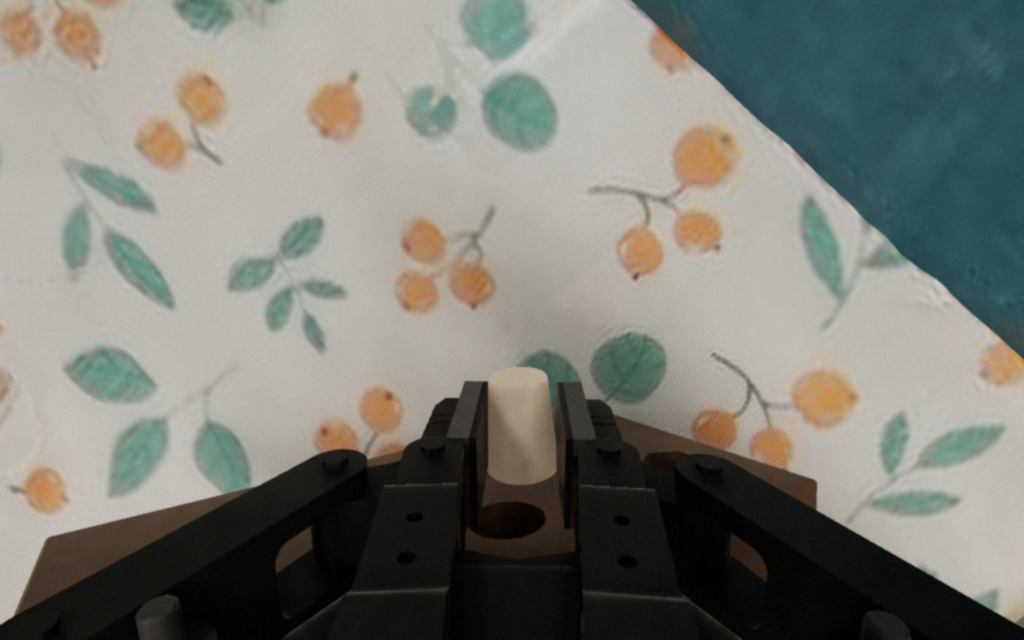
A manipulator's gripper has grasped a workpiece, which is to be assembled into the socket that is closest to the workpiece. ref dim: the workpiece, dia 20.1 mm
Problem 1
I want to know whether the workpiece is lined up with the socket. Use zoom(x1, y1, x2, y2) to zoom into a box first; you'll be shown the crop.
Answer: zoom(400, 360, 640, 600)
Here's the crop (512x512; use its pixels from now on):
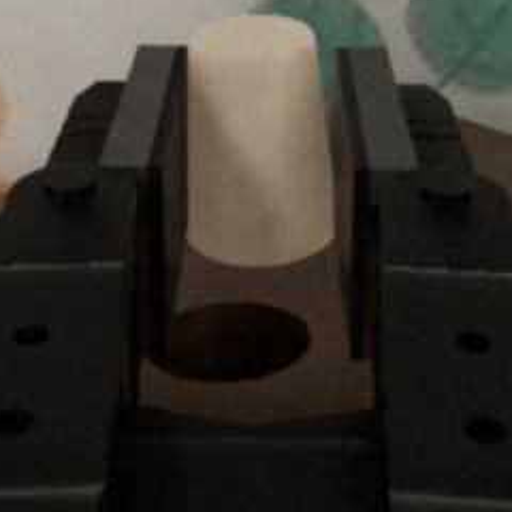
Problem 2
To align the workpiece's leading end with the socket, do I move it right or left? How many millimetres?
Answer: Left, 5 mm
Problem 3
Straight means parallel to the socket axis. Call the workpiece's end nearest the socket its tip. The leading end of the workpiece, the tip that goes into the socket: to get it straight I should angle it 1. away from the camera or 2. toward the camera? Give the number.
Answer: 2
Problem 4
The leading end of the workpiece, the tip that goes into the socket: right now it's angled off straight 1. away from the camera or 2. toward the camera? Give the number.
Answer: 1
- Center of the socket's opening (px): [228, 339]
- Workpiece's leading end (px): [261, 227]
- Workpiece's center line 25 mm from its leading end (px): [251, 47]
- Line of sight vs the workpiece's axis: 61°
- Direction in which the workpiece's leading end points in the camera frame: [0.05, 0.97, 0.26]
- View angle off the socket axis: 63°
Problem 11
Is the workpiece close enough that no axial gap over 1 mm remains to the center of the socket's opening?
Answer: No
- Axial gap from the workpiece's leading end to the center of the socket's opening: 15 mm
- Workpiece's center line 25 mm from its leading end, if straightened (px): [251, 40]
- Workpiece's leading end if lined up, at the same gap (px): [221, 229]
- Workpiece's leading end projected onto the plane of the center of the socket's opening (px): [267, 337]
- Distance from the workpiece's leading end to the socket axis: 5 mm
